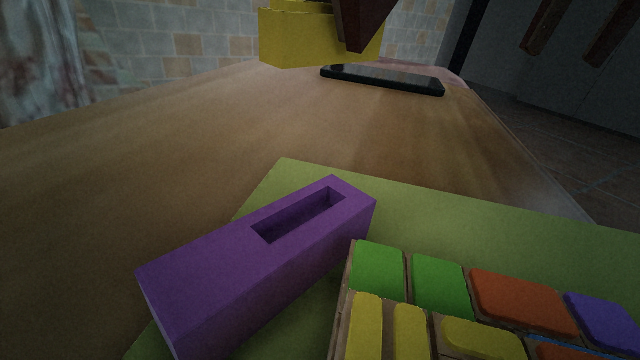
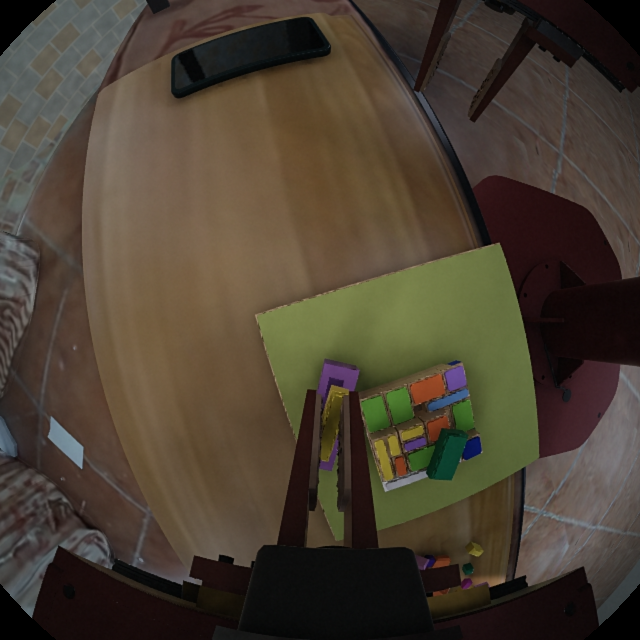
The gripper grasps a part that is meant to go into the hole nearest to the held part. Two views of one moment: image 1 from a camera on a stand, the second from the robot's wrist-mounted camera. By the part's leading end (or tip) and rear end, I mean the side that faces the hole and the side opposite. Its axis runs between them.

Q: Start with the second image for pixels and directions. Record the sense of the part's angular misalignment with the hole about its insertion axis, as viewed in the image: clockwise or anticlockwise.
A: clockwise
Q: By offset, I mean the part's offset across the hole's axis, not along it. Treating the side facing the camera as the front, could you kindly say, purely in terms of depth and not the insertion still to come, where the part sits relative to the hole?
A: In front of it
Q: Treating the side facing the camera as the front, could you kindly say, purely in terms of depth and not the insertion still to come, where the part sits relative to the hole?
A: In front of it
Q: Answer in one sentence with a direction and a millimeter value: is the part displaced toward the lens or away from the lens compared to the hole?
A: It is displaced 5 mm toward the lens.
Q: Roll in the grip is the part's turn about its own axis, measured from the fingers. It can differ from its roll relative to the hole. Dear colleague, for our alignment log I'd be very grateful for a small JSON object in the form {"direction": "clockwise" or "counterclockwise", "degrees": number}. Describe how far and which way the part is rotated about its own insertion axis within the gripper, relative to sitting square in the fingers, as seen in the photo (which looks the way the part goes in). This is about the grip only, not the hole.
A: {"direction": "clockwise", "degrees": 13}
